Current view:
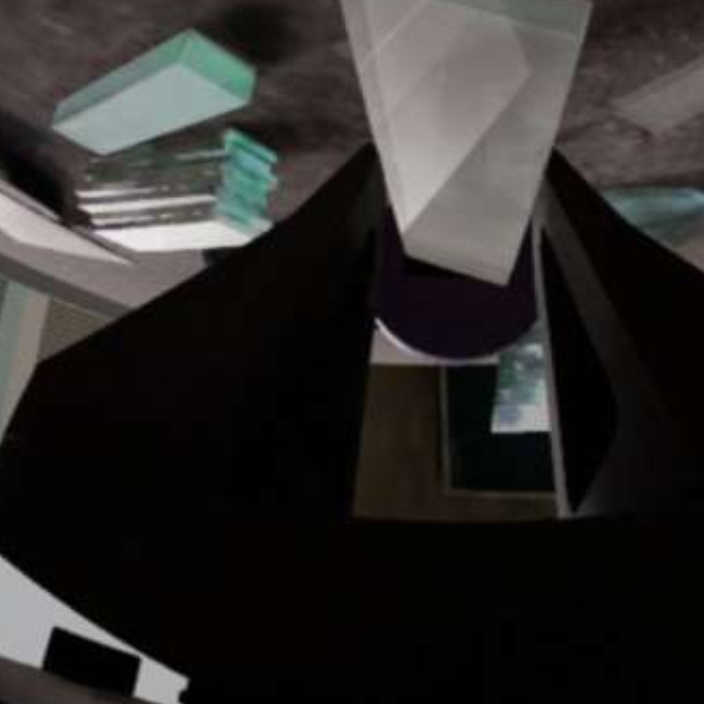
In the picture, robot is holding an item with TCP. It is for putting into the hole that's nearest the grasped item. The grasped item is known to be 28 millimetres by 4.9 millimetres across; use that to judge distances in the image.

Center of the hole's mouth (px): [458, 266]
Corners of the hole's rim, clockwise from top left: [403, 252], [512, 256], [512, 278], [402, 274]
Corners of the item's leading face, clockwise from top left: [411, 239], [511, 270], [506, 287], [405, 255]
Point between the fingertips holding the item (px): [458, 171]
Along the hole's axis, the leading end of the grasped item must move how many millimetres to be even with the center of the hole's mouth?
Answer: Hard to tell from nearly end-on: roughly 0 to 14 mm. A side view would help.
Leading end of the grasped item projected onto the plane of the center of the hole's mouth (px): [457, 265]
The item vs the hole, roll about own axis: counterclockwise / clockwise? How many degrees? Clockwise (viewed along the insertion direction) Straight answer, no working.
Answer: 17 degrees clockwise
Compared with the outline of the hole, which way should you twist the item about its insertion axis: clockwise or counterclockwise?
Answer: Twist it counterclockwise.
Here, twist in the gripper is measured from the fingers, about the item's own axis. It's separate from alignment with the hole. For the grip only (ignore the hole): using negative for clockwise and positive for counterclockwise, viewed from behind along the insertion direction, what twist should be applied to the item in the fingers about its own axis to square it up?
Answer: 18°
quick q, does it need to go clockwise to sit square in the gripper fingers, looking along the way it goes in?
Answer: no
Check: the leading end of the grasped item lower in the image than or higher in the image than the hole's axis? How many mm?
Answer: 0.2 mm higher
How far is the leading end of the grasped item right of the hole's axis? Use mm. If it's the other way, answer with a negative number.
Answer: -0.1
